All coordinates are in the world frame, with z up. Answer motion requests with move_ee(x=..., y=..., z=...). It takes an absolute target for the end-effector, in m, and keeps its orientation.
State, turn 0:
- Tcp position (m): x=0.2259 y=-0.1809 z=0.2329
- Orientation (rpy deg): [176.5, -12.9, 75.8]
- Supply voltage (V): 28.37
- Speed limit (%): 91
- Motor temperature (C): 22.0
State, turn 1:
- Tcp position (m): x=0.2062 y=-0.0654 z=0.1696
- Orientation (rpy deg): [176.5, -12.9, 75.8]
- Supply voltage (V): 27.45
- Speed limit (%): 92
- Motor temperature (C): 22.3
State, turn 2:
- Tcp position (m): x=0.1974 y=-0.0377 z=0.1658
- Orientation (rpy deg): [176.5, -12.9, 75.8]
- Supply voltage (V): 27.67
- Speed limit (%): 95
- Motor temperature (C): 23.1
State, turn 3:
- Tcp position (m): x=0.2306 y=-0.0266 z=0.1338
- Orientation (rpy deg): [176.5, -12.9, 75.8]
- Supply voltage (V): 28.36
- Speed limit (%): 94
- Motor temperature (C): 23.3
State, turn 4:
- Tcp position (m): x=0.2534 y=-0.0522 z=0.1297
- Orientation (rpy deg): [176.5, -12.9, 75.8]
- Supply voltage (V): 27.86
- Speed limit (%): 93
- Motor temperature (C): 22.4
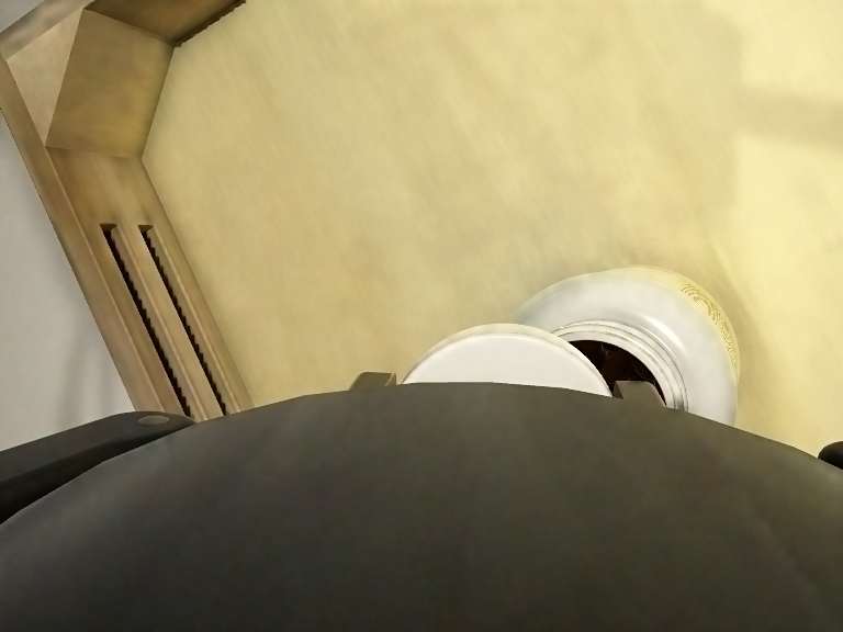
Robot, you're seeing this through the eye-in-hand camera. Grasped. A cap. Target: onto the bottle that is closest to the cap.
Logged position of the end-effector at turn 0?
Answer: x=0.2259 y=-0.1809 z=0.2329
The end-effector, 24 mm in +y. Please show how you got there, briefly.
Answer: Now at x=0.2534 y=-0.0522 z=0.1297
Move by x=0.0000 y=0.0240 z=0.0000
x: 0.2534 + 0.0000 = 0.2534
y: -0.0522 + 0.0240 = -0.0282
z: 0.1297 + 0.0000 = 0.1297
So: move_ee(x=0.2534, y=-0.0282, z=0.1297)
